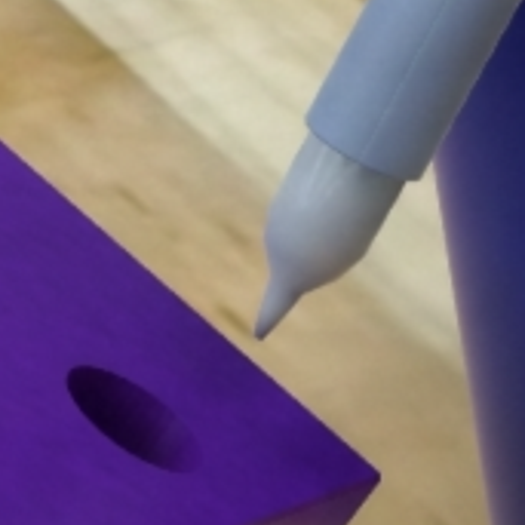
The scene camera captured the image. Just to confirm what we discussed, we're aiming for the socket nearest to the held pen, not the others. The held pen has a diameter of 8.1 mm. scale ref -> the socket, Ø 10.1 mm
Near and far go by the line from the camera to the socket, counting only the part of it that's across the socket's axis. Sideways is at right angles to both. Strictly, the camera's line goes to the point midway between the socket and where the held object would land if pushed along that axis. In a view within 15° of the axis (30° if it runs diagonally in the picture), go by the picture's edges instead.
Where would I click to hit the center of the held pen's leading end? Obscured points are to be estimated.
(258, 337)

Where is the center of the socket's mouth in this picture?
(135, 419)

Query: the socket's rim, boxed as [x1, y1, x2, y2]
[66, 366, 203, 473]

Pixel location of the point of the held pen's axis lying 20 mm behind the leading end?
(409, 62)

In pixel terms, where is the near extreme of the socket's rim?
(116, 444)

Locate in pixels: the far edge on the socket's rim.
(153, 395)

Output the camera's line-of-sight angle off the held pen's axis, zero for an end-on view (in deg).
72°

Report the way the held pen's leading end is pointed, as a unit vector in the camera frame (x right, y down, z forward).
[-0.42, 0.83, 0.36]

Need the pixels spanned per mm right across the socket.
16.2

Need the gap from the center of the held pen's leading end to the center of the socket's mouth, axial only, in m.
0.0070 m

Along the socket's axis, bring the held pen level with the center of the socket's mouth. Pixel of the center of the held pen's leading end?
(196, 422)

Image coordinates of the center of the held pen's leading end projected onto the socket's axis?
(197, 333)

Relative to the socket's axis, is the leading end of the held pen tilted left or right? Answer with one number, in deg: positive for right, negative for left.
7

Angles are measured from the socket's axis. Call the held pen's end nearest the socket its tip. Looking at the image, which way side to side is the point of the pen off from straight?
Right

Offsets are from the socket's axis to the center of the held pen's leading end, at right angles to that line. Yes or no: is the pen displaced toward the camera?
No

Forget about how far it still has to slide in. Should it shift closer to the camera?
Yes

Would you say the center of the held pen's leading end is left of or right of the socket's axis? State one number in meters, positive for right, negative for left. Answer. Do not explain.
0.0032

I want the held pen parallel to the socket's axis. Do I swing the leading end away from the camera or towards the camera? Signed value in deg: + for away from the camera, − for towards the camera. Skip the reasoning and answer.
2

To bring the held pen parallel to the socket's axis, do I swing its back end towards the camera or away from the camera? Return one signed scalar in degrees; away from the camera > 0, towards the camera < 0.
-2
